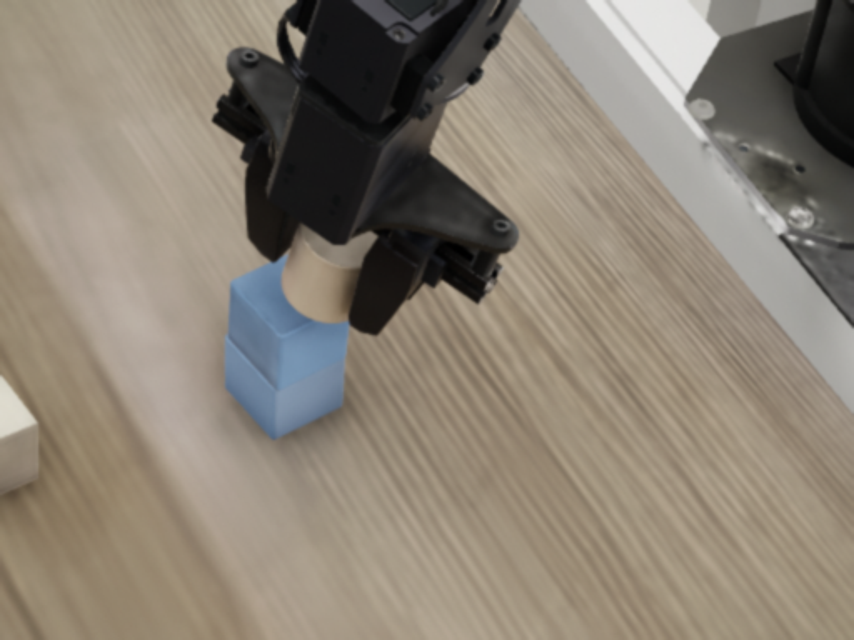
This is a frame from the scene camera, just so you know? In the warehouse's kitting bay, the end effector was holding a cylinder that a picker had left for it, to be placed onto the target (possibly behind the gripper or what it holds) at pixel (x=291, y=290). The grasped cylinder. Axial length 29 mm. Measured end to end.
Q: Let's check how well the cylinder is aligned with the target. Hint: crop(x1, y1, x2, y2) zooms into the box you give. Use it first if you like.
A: crop(140, 170, 480, 510)
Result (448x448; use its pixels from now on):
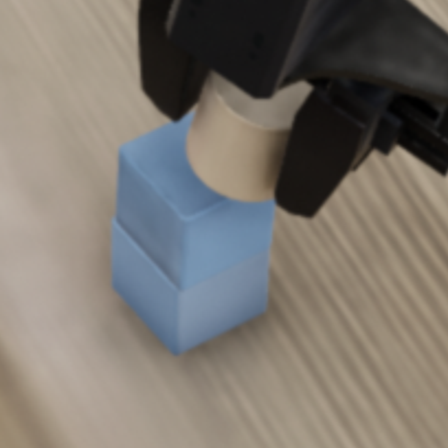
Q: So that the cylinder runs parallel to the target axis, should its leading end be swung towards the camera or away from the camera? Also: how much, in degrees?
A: towards, 6°
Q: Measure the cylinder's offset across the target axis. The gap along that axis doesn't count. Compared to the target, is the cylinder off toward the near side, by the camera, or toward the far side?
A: Toward the near side, 9.3 mm.
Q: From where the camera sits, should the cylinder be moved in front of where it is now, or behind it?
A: behind
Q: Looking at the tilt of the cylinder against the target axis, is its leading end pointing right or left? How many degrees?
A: left, 10°
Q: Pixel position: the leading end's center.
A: (243, 155)
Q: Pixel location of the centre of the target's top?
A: (199, 158)
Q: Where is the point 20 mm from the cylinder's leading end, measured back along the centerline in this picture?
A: (262, 104)
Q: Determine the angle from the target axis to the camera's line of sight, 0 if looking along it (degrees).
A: 44°
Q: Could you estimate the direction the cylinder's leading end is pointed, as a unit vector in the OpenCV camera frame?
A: [-0.25, 0.59, 0.77]
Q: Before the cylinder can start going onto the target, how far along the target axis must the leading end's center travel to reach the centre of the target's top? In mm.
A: 11.7 mm
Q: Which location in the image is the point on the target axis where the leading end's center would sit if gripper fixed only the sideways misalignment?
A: (201, 124)
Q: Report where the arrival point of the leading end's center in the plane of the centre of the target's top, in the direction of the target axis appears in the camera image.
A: (241, 188)
